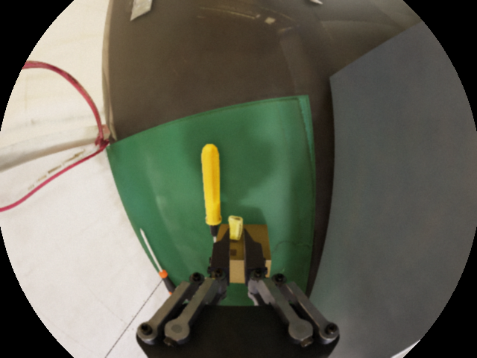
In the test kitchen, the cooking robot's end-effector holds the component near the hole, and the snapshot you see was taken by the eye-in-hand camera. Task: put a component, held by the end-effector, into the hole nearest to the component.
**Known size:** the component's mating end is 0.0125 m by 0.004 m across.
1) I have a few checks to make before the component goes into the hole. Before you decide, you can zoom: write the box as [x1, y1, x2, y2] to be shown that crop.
[190, 190, 290, 290]
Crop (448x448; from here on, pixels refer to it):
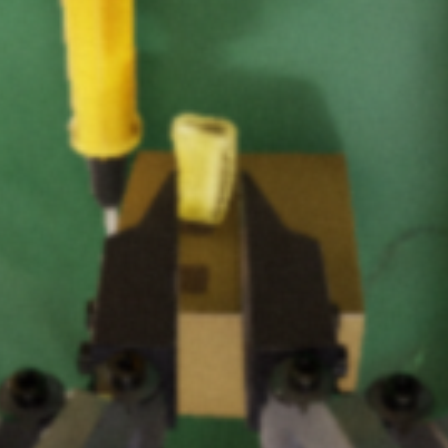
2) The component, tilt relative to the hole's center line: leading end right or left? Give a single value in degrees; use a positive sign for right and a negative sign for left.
-4.8
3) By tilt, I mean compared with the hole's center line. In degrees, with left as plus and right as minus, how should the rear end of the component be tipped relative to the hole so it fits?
+4.8°
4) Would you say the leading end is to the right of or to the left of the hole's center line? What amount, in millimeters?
4.9 mm right
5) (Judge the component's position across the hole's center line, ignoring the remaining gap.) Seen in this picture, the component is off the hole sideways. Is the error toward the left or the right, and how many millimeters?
Toward the right, 4.9 mm
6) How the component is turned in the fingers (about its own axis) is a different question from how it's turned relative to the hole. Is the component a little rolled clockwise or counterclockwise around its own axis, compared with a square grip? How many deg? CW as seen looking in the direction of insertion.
6.3° clockwise
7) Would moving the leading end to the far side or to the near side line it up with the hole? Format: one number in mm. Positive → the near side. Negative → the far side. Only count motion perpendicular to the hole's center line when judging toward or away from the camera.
-0.8
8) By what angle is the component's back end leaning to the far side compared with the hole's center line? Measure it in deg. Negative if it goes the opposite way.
-19.8
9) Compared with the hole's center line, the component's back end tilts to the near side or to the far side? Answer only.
Near side
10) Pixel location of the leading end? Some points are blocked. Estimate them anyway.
(198, 215)
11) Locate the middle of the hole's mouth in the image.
(177, 222)
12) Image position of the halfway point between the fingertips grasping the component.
(211, 182)
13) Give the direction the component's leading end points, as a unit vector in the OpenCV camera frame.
[-0.08, 0.77, 0.63]
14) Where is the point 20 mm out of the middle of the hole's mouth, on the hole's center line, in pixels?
(172, 153)
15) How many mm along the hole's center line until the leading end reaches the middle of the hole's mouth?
2.5 mm
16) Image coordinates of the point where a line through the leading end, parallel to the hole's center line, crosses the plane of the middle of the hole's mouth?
(199, 223)
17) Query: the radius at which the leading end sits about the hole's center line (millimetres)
5.0
